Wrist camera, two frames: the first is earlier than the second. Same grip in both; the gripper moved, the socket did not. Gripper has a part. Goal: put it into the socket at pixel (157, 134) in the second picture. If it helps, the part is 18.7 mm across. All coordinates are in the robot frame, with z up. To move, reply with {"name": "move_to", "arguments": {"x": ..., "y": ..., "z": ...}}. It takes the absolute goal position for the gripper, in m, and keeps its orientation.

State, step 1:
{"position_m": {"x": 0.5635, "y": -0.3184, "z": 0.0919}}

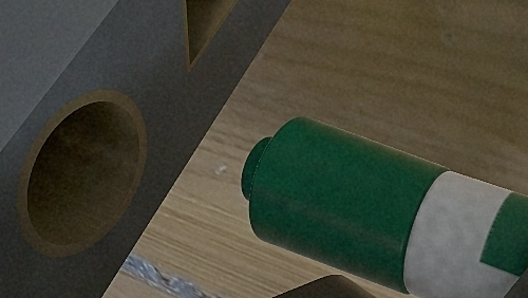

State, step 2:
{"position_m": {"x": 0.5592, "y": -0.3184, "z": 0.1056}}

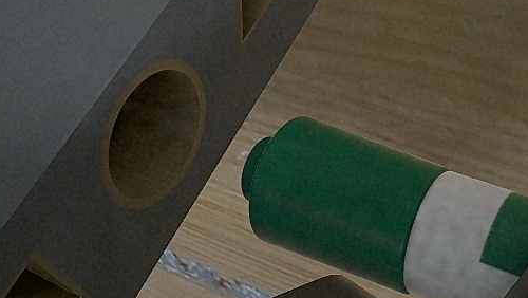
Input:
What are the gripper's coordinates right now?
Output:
{"x": 0.5592, "y": -0.3184, "z": 0.1056}
